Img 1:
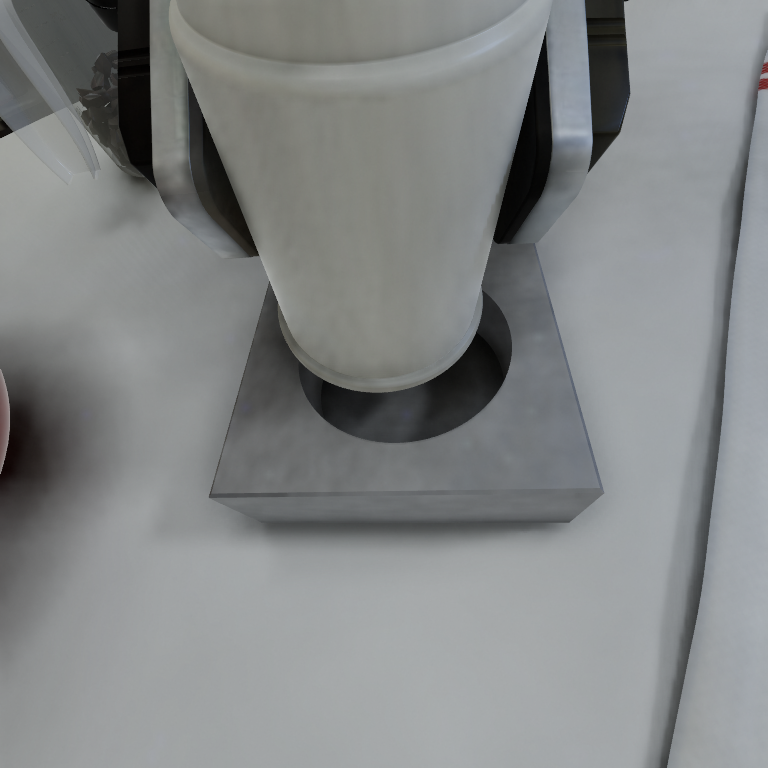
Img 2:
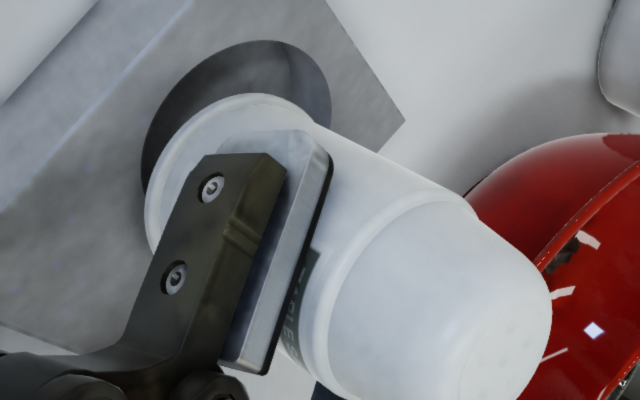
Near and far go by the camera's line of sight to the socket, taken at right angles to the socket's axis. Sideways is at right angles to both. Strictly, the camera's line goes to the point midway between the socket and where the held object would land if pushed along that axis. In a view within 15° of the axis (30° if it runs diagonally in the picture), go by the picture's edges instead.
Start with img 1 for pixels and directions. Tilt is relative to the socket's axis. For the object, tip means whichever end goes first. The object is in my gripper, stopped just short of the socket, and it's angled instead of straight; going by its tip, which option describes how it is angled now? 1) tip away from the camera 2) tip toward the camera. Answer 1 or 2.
1
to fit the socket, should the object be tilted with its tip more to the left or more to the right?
right
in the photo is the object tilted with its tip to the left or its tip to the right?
left
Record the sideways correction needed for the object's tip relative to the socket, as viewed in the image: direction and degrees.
Right, 6°
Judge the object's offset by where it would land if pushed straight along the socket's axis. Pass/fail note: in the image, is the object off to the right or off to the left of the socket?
Off to the left
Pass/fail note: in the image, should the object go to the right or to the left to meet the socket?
To the right
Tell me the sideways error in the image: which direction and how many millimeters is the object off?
Left, 2.4 mm
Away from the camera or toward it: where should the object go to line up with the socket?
Toward it
